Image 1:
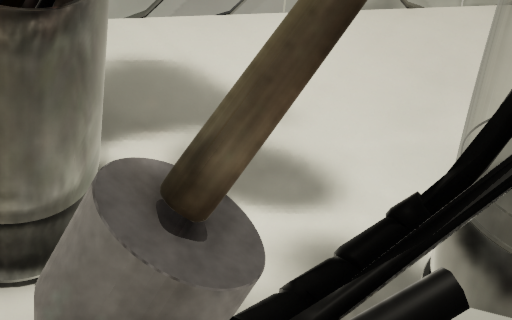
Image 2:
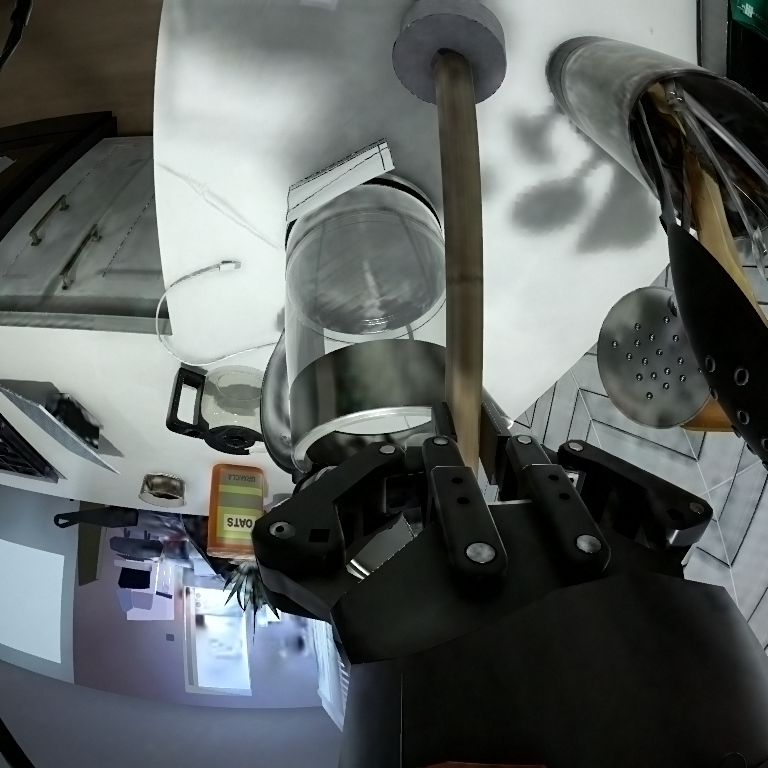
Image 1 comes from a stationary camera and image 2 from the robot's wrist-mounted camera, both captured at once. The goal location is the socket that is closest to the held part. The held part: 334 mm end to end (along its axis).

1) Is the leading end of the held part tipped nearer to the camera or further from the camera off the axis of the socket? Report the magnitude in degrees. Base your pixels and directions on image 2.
Nearer, 18°

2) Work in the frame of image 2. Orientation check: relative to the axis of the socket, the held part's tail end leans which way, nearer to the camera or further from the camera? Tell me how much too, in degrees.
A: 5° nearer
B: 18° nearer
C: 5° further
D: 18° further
D
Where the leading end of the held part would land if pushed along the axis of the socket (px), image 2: (452,60)
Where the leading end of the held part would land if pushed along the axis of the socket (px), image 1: (173,216)
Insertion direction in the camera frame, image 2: [0.20, -0.93, 0.29]
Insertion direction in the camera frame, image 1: [-0.48, 0.75, 0.46]
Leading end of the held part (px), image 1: (178,209)
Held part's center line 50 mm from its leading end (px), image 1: (262,95)
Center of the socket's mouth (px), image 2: (448,63)
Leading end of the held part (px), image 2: (452,62)

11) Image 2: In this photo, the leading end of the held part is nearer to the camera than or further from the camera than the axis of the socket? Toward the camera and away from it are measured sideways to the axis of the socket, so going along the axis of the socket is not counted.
Nearer
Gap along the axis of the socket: 3.3 mm
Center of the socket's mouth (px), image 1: (181,220)
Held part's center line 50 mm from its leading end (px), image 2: (457,122)
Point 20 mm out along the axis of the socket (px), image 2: (445,75)
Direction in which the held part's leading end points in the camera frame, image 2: [0.03, -1.00, -0.02]

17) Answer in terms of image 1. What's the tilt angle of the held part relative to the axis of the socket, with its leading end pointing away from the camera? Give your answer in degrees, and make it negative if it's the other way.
-20
